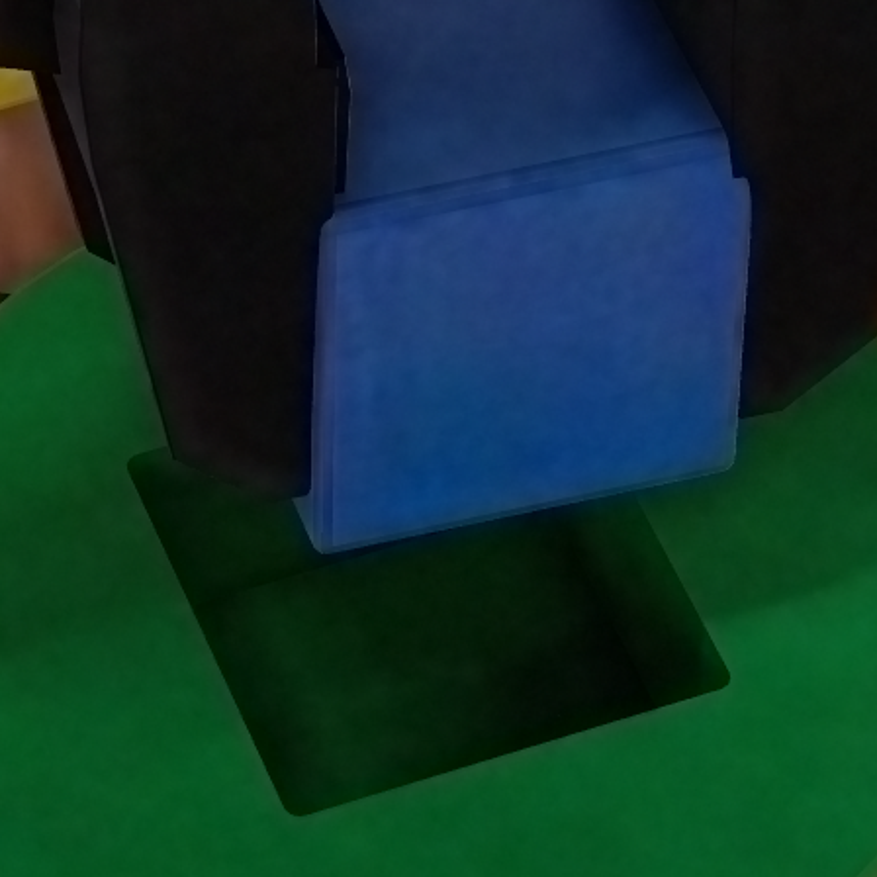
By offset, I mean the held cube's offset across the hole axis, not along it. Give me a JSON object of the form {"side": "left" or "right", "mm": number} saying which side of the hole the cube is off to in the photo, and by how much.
{"side": "right", "mm": 2}
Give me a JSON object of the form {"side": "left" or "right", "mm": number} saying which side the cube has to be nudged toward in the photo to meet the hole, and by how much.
{"side": "left", "mm": 2}
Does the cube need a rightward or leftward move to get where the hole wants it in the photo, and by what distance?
Leftward, 2 mm
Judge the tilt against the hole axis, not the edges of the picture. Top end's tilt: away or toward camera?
away
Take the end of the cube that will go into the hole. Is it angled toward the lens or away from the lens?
Toward the lens
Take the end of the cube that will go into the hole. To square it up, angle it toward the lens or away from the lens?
Away from the lens
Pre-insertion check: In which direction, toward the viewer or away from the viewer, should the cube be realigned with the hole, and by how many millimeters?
Toward the viewer, 5 mm
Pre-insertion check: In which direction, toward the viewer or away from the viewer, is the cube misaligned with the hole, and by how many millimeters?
Away from the viewer, 5 mm
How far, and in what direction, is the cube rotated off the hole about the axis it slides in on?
3 degrees clockwise
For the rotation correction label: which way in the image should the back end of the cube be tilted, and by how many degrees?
Left, 2°
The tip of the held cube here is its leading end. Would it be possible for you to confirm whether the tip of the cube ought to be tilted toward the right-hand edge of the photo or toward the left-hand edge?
It ought to be tilted toward the right-hand edge.
